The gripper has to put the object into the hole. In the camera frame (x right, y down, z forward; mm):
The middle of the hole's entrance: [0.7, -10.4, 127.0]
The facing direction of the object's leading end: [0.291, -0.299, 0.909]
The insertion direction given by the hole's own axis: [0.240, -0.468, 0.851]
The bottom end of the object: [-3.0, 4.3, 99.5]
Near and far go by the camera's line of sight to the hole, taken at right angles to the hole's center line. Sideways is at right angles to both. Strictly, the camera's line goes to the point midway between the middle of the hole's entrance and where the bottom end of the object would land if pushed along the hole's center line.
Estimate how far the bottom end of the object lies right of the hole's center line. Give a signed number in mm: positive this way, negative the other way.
3.3
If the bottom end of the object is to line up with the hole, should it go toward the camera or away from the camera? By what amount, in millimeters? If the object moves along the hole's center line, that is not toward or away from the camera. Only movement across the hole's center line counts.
2.0 mm away
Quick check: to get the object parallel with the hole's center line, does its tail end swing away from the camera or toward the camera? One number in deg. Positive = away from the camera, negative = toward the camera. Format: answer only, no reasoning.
8
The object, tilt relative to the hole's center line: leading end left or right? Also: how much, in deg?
7° right
